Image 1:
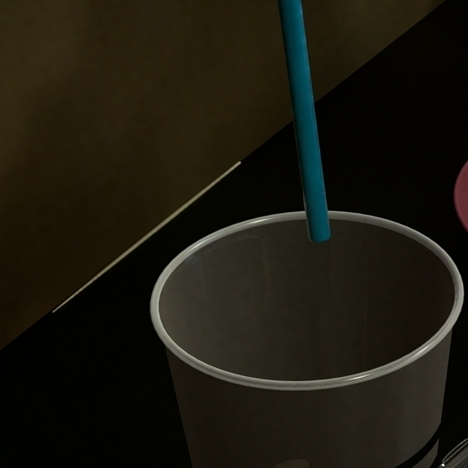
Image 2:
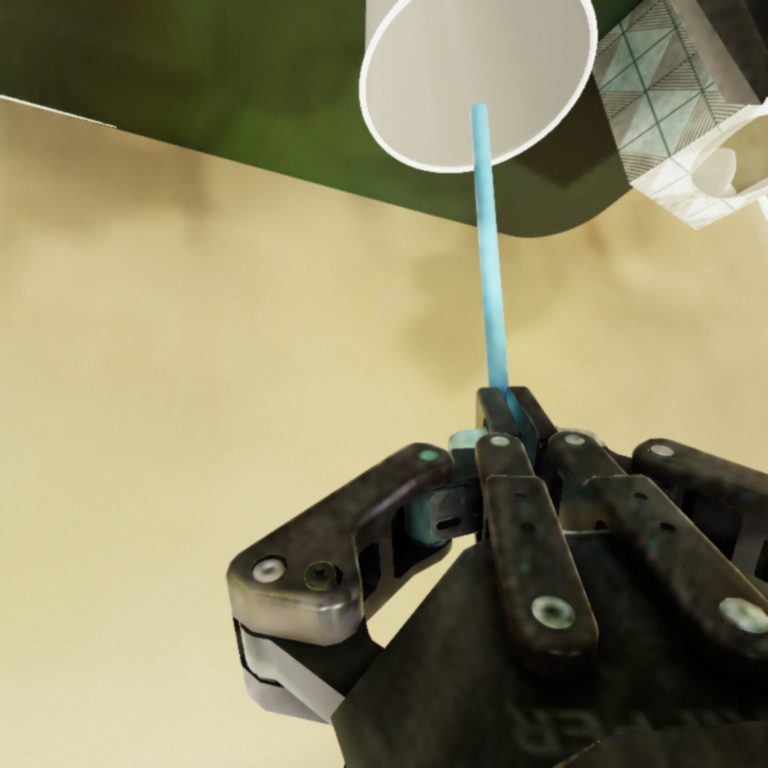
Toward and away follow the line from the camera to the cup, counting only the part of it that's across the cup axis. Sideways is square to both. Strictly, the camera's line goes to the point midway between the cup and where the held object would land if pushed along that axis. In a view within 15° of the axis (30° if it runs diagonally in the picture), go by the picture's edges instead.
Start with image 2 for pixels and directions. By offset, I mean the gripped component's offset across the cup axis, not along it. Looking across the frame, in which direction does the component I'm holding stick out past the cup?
To the left.

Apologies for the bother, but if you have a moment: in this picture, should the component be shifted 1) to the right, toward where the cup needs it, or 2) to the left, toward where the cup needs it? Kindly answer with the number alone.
1

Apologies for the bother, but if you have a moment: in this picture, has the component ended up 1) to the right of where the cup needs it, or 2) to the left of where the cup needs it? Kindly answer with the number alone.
2

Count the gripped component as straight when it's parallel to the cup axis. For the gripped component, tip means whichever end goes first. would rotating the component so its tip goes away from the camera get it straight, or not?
yes

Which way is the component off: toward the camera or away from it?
Toward the camera, 5.6 mm.

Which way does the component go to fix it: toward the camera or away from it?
Away from the camera, 5.6 mm.

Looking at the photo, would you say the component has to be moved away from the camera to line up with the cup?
Yes

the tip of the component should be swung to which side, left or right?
left
